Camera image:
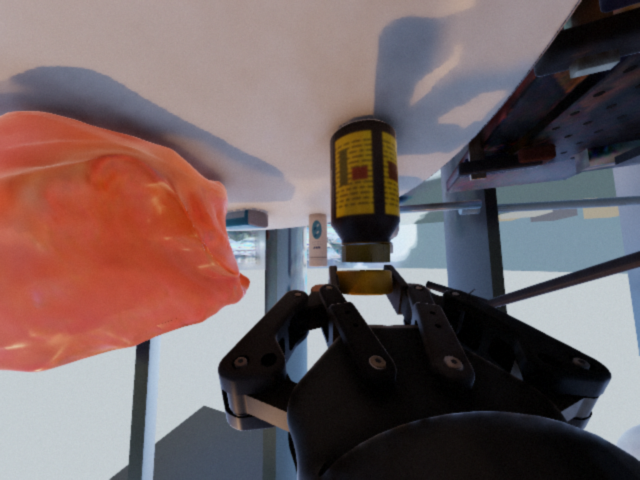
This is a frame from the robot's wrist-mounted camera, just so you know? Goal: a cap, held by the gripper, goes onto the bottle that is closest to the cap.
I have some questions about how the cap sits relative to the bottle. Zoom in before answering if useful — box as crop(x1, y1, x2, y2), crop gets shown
crop(300, 230, 400, 330)
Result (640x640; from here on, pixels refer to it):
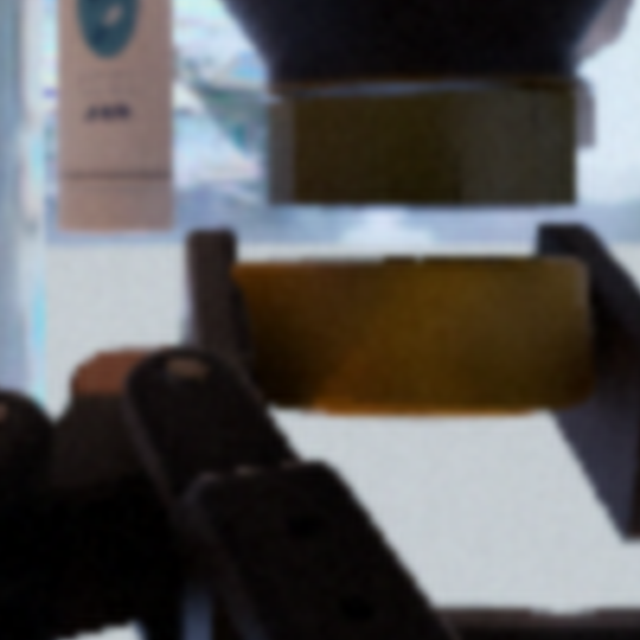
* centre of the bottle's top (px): (419, 206)
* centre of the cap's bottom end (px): (400, 256)
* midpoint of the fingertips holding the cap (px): (378, 287)
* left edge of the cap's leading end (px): (227, 256)
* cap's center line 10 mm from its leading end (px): (403, 342)
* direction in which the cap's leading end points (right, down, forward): [0.00, -0.99, 0.14]
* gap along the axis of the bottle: 6.0 mm
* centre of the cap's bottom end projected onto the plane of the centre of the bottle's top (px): (399, 206)
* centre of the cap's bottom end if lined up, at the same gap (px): (421, 257)
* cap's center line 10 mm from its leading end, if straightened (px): (403, 341)
